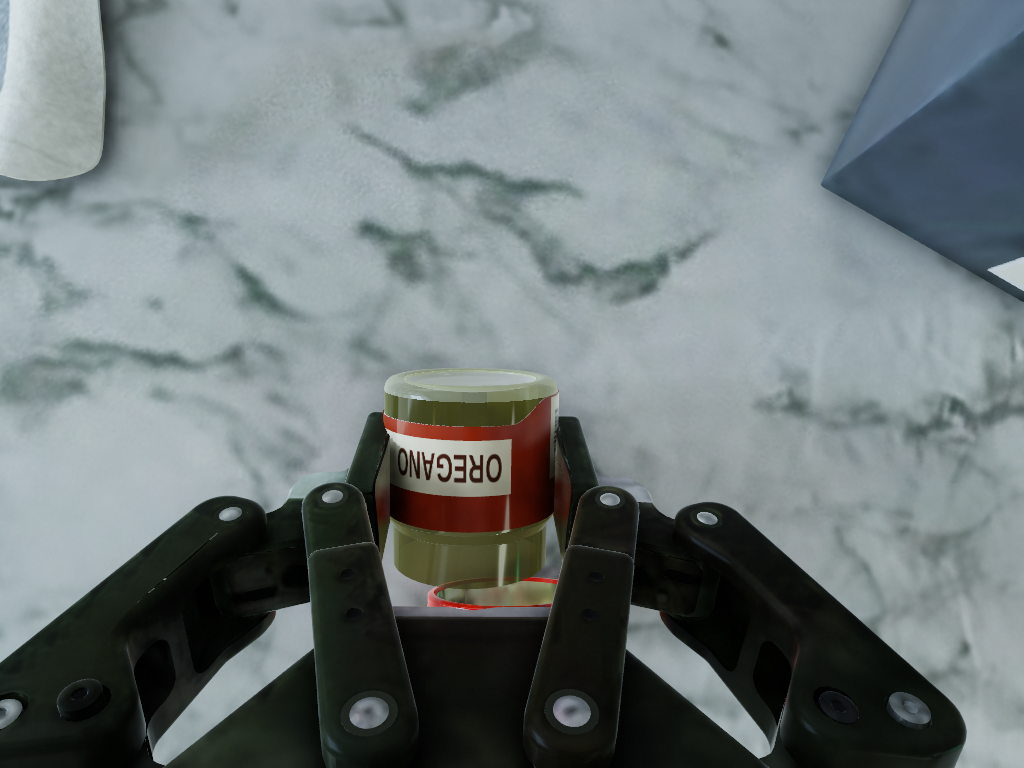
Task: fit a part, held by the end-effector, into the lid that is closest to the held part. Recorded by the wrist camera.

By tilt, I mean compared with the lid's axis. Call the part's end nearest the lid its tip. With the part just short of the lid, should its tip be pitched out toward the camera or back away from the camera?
Out toward the camera

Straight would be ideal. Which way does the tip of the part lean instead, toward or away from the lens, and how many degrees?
Away from the lens, 14°

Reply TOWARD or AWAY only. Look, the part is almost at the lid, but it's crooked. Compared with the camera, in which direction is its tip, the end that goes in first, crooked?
AWAY

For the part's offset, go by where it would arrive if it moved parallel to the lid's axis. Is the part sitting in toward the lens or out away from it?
in

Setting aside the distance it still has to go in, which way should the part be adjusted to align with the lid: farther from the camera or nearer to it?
Farther

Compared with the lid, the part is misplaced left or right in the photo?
Left
